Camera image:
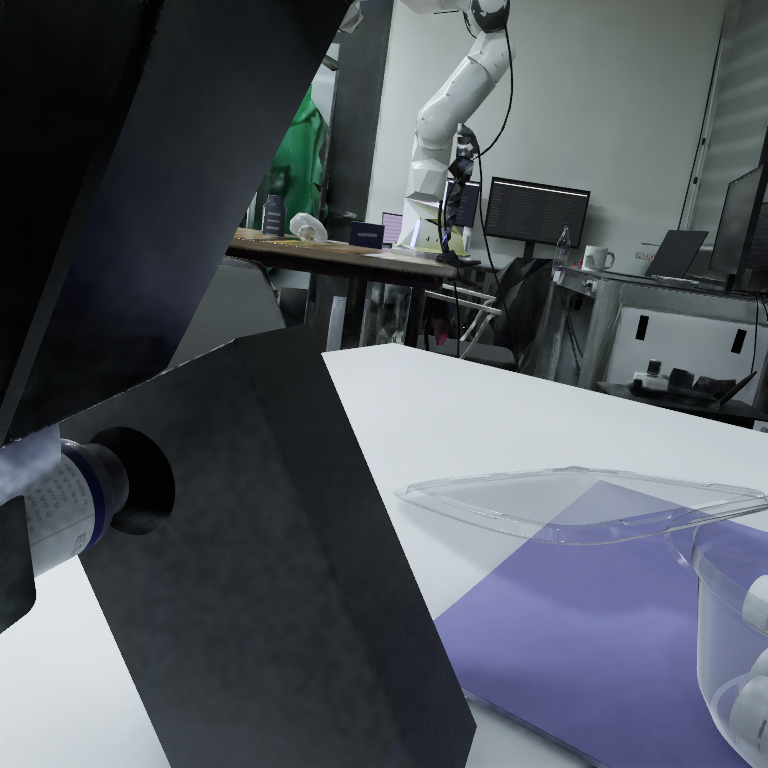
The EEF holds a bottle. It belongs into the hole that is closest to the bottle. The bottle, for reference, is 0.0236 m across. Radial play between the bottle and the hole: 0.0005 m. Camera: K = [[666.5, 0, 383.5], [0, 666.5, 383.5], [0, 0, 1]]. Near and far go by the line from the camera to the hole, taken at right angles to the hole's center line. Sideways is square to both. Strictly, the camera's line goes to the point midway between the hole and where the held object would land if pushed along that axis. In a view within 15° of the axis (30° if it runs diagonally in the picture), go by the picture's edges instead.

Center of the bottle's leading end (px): (98, 479)
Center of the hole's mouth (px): (127, 481)
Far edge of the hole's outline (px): (88, 498)
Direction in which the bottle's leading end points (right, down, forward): [0.34, -0.19, 0.92]
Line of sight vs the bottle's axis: 47.0 degrees
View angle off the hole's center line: 43.8 degrees
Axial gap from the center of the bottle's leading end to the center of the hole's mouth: 4.8 mm
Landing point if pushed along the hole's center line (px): (114, 472)
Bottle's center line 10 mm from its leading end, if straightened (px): (62, 495)
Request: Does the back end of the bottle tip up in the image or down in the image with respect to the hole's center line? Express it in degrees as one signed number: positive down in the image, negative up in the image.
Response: 0.0
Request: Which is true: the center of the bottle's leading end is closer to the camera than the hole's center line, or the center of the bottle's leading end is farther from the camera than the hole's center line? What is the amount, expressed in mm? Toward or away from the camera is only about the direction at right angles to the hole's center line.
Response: 2.3 mm farther
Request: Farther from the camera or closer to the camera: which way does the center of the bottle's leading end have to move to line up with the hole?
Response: Closer
